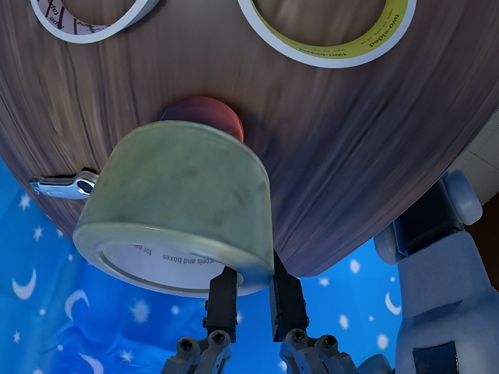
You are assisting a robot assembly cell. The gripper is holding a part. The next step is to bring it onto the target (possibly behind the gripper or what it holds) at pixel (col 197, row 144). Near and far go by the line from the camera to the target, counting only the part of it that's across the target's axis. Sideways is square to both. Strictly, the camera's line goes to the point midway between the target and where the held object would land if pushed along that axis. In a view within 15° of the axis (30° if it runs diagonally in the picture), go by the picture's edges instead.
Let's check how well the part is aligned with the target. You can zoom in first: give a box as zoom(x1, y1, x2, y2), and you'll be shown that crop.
zoom(20, 0, 330, 310)
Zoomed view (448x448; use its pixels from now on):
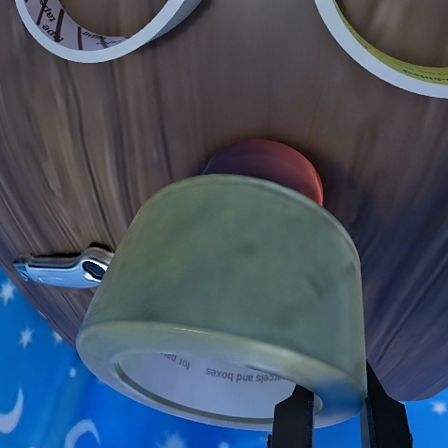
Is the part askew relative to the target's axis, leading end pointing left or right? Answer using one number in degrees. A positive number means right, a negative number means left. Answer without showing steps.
0
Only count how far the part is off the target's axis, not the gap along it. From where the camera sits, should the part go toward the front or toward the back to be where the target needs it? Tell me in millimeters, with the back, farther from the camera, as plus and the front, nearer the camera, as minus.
-12.4 mm
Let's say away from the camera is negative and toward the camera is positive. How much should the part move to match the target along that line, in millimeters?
+12.4 mm
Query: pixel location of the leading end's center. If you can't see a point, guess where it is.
[241, 271]
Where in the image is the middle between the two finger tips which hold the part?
[337, 357]
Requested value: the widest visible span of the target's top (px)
126
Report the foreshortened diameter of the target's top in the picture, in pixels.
94
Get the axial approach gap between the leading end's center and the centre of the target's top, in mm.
32.4
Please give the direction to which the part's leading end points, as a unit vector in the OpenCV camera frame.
[0.01, -0.77, 0.64]
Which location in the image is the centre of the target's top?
[256, 209]
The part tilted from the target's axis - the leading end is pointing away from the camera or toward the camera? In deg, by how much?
2° away
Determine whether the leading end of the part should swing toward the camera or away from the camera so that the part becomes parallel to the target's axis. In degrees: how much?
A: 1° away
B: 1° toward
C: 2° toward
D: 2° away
C
